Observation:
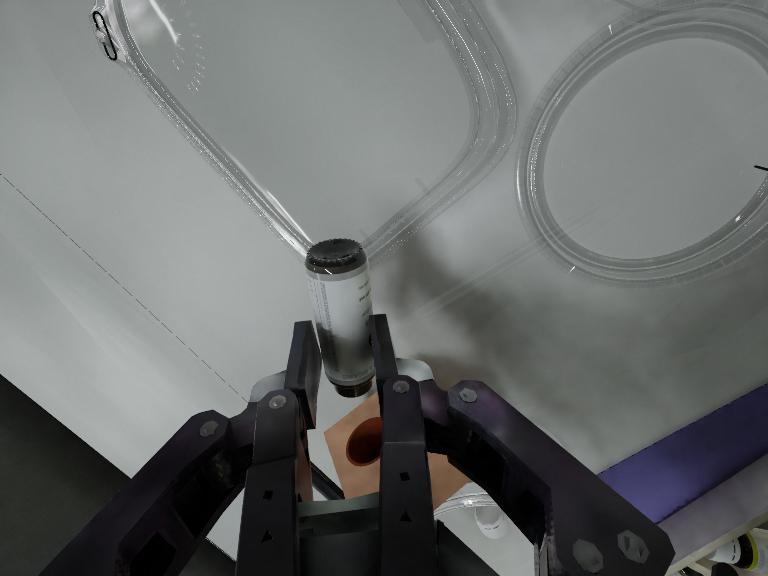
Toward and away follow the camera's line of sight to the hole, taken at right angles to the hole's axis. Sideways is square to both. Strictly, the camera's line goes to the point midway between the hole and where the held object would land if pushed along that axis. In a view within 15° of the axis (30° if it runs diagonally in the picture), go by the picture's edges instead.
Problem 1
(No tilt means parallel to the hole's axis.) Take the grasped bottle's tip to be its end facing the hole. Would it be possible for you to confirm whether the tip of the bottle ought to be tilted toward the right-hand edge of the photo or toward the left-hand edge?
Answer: It ought to be tilted toward the right-hand edge.

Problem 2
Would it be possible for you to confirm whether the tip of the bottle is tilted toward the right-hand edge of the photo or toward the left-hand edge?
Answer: It is tilted toward the left-hand edge.

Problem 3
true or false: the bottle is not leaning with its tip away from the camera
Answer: false

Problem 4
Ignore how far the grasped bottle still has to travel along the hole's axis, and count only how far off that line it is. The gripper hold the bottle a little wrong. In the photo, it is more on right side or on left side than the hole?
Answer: Right side

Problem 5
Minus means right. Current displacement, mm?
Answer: -12.0 mm
